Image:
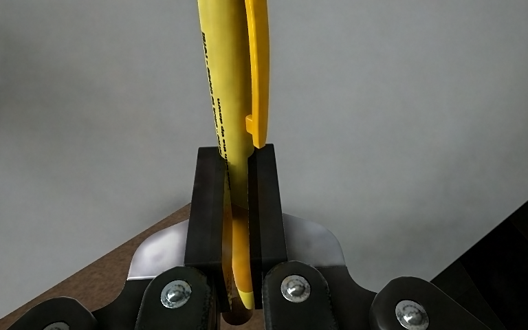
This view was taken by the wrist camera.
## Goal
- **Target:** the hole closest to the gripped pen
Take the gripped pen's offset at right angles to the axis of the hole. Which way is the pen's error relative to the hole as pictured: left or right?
Right
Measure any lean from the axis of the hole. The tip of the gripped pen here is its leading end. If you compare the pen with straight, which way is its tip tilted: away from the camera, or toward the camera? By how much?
Away from the camera, 4.2 degrees
